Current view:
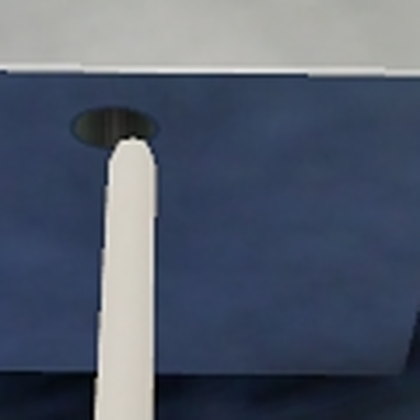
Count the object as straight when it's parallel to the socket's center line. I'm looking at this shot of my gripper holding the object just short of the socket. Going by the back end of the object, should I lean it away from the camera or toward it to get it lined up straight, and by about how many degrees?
Away from the camera, 6.4°
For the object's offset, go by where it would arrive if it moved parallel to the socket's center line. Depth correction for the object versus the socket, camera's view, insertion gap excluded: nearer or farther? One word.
farther
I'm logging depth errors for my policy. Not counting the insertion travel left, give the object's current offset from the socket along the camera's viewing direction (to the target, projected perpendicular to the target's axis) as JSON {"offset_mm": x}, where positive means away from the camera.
{"offset_mm": -5}
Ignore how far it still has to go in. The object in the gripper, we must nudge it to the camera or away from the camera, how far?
Away from the camera, 5 mm.
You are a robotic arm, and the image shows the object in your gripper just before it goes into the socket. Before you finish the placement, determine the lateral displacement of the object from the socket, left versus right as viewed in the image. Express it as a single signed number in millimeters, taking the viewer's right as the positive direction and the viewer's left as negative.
+2 mm
